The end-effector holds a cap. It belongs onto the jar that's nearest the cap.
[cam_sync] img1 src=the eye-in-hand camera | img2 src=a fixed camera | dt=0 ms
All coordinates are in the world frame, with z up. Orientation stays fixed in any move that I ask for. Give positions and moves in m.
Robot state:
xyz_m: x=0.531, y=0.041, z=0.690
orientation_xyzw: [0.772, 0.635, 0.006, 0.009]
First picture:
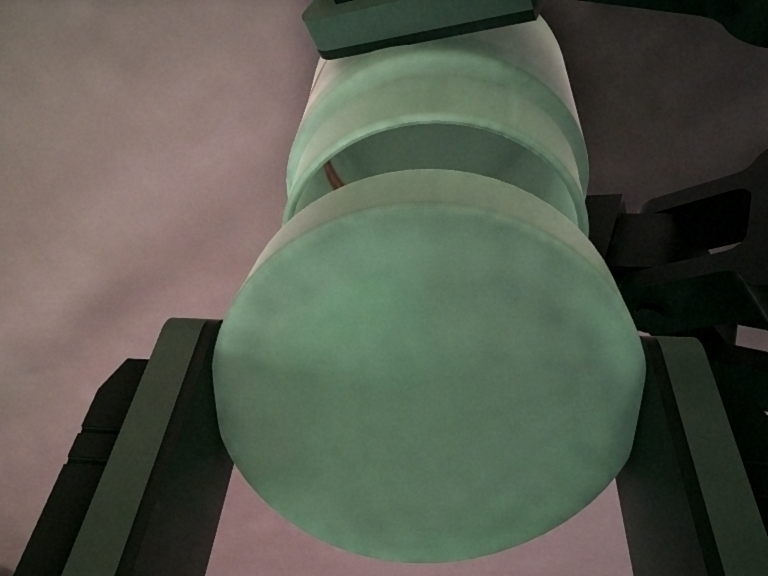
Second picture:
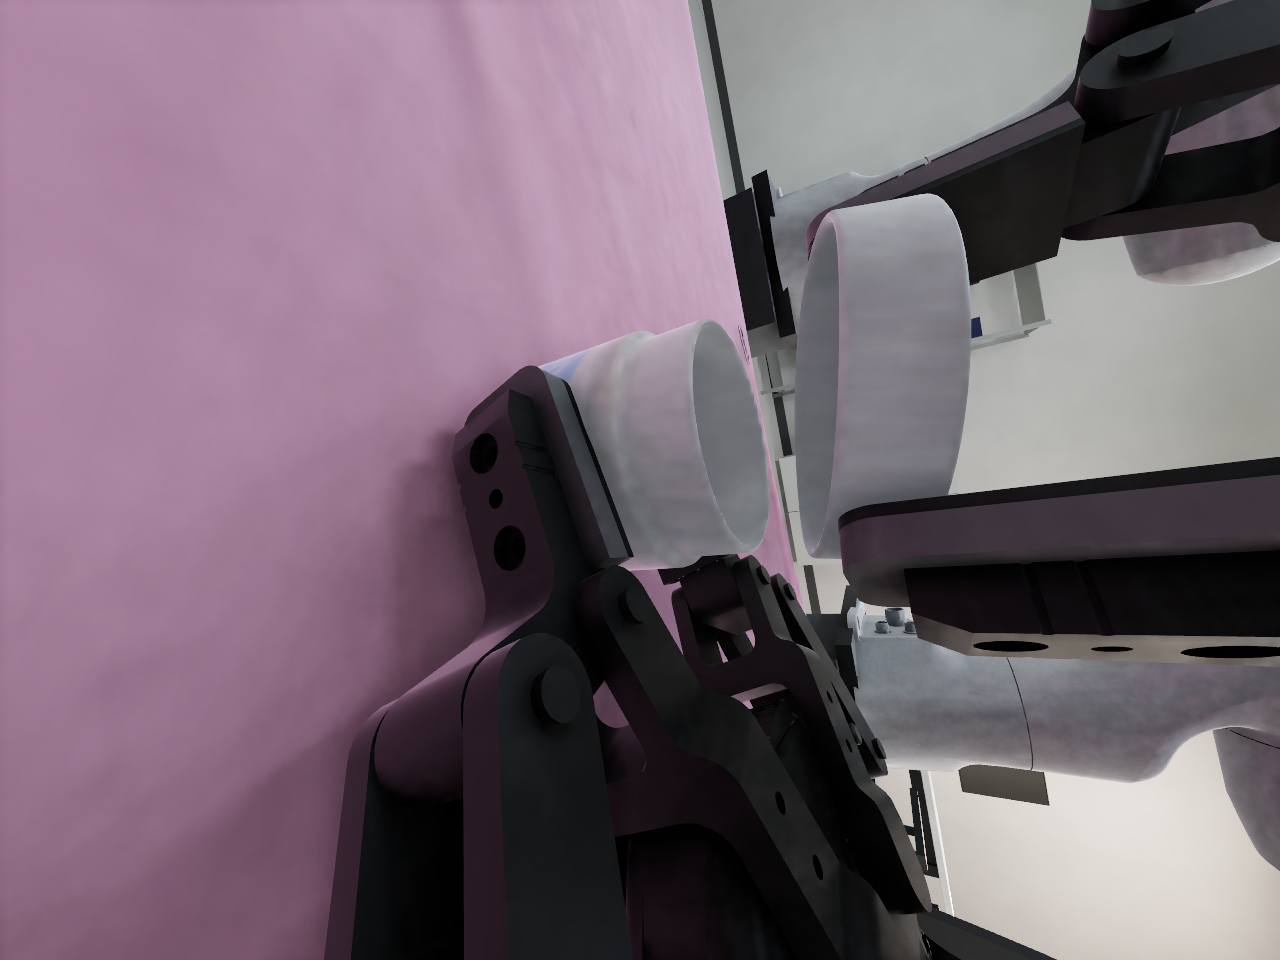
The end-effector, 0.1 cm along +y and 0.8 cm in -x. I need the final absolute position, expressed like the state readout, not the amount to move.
x=0.523, y=0.042, z=0.690
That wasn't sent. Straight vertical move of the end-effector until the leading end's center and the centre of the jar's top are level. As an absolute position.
x=0.531, y=0.041, z=0.675
